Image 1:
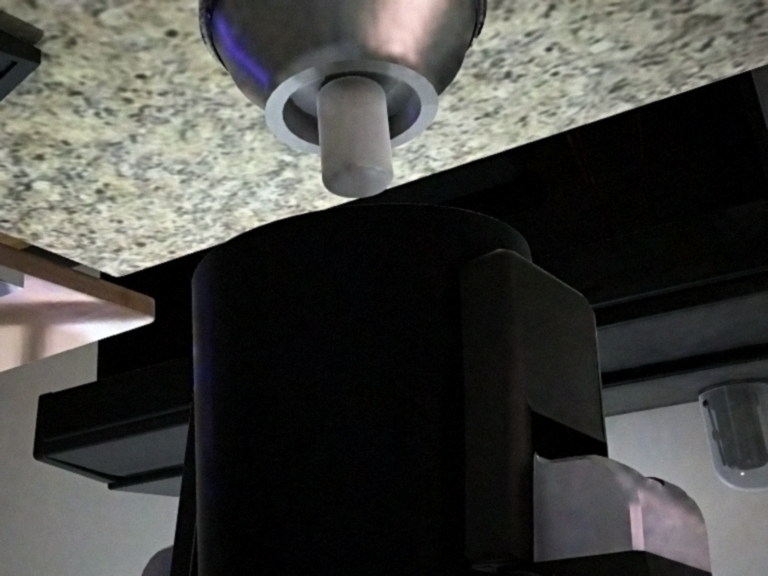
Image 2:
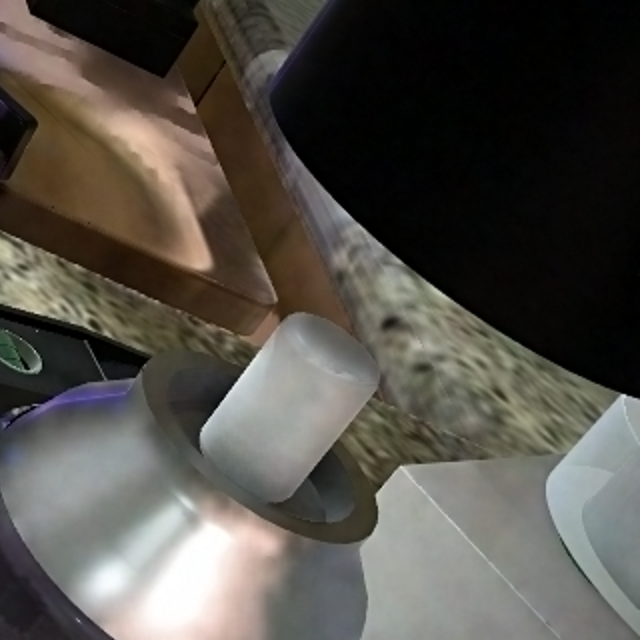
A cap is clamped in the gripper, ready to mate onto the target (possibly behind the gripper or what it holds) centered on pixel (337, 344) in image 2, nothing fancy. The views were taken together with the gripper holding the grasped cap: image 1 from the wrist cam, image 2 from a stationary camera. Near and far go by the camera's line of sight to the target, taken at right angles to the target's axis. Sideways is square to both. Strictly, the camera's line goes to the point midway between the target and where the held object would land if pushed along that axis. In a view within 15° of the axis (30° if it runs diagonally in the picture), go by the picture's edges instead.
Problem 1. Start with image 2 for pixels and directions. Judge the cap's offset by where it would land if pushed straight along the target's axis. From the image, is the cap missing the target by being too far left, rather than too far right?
No
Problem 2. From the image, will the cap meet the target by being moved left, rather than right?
Yes
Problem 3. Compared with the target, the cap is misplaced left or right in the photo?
Right
